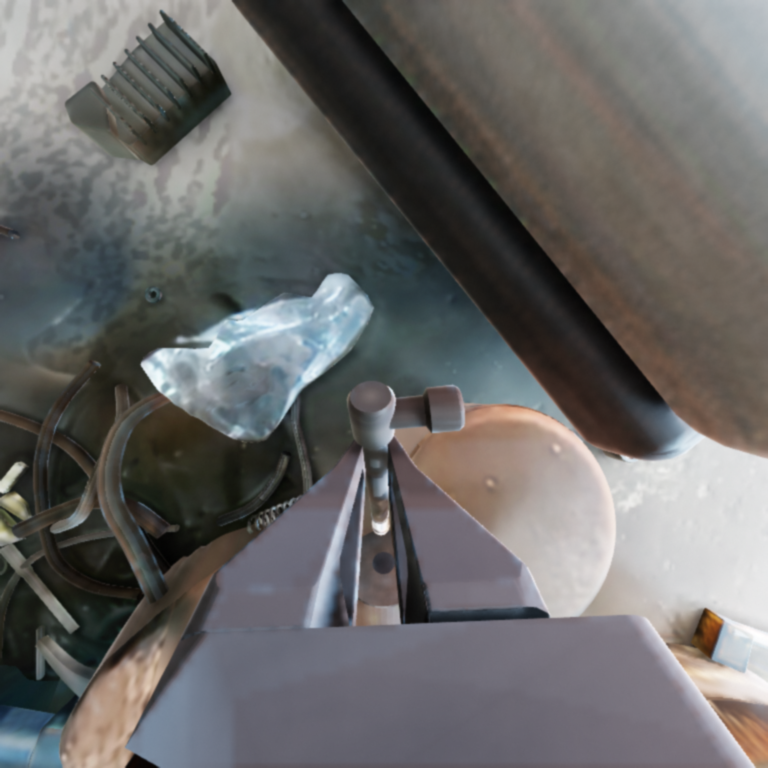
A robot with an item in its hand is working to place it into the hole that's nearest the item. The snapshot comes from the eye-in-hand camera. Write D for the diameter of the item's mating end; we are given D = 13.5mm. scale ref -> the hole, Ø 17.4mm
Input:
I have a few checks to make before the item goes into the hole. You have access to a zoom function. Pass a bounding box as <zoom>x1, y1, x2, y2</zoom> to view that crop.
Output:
<zoom>310, 460, 460, 610</zoom>
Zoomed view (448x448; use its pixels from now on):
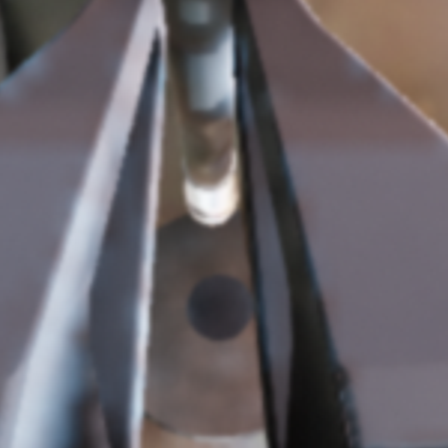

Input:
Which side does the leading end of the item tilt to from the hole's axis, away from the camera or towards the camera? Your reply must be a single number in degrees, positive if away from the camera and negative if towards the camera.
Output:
+29

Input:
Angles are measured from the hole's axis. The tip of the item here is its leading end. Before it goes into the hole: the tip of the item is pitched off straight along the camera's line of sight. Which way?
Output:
Away from the lens

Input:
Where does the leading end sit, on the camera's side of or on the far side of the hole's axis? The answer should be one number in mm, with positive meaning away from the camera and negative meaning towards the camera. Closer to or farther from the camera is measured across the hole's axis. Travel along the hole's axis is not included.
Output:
+7.2

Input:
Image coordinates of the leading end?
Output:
(211, 197)

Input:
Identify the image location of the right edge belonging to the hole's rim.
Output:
(253, 303)

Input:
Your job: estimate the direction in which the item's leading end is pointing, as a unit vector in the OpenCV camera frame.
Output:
[0.01, 0.69, 0.73]

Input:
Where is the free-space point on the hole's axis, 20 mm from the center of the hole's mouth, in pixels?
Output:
(217, 248)

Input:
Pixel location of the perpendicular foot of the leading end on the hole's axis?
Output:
(215, 221)

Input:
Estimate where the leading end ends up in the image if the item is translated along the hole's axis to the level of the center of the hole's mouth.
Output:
(215, 280)

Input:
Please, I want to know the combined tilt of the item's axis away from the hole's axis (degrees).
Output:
29 degrees
